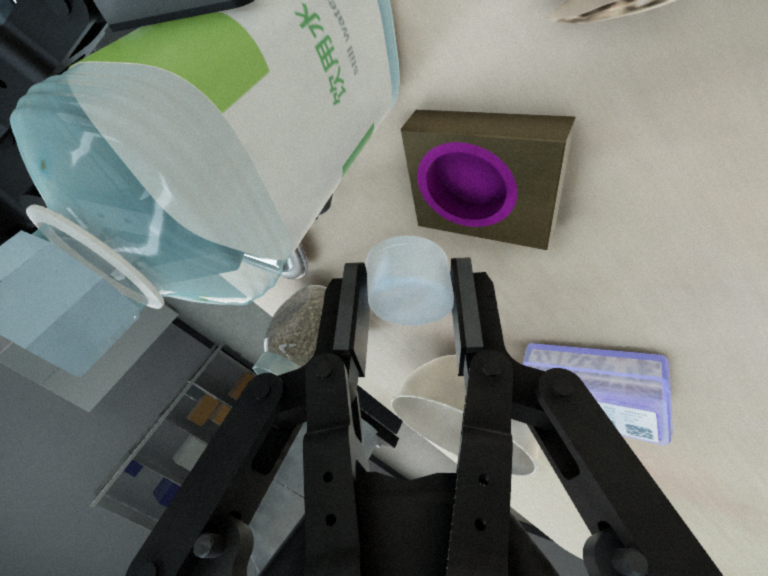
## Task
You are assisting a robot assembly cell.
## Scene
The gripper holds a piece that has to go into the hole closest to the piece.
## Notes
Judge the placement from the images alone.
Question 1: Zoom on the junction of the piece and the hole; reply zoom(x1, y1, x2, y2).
zoom(330, 110, 600, 380)
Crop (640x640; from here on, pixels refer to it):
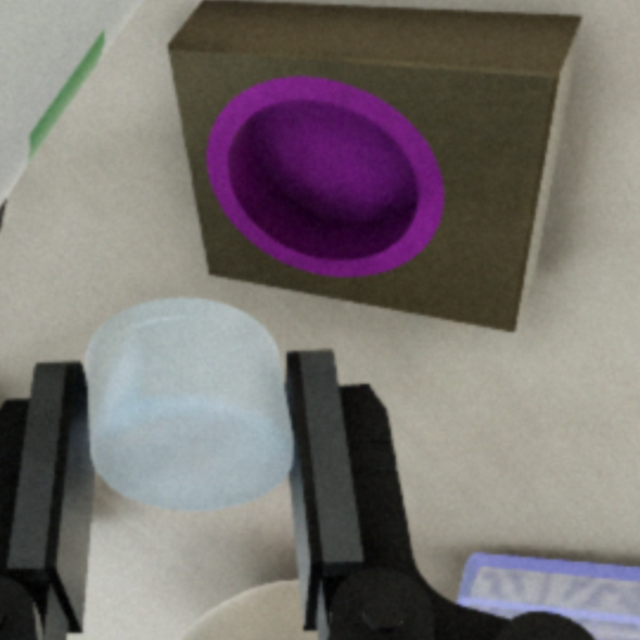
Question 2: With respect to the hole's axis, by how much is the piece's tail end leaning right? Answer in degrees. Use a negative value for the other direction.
23.1
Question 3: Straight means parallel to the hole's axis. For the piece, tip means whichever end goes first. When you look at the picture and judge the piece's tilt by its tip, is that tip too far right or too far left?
The tip is too far left.
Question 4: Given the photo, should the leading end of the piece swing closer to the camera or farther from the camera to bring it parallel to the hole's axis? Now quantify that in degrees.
9.0° closer
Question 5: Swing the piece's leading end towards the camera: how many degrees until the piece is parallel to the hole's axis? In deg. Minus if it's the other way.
9.0
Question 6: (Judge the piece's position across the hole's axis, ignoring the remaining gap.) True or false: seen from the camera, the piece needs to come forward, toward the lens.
True
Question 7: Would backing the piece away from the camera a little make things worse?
Yes
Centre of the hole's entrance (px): (319, 185)
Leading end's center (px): (181, 363)
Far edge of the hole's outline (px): (282, 246)
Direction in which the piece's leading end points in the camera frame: [0.04, -0.81, 0.59]
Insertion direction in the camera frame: [0.45, -0.75, 0.49]
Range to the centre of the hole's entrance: 17.2 cm
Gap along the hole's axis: 42.5 mm
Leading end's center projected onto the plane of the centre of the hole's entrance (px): (276, 203)
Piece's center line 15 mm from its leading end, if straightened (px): (141, 431)
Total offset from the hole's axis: 10.2 mm
